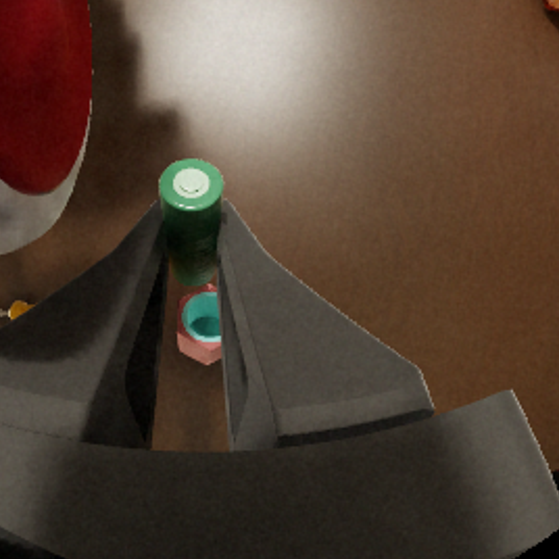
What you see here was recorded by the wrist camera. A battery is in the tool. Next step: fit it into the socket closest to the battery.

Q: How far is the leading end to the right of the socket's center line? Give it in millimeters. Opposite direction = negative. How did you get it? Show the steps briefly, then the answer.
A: Leading end at (193, 266), socket at (210, 316)
Gap along the axis ≈ 29.4 mm
Pushed straight in, it lands at (192, 294)
Its miss has a component of 19.1 px to the left
Scale that way ≈ 2.76 px/mm
Offset = 19.1 / 2.76 = 6.9 mm
Final answer: -6.9

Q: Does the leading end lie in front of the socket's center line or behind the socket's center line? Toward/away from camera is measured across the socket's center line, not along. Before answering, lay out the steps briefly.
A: Leading end at (193, 266), socket at (210, 316)
Gap along the axis ≈ 29.4 mm
Pushed straight in, it lands at (192, 294)
Its miss has a component of 20.5 px away from the viewer
Scale that way ≈ 2.47 px/mm
Offset = 20.5 / 2.47 = 8.3 mm
Final answer: behind
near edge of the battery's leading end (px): (191, 287)
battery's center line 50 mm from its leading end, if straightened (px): (194, 180)
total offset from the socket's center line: 10.8 mm
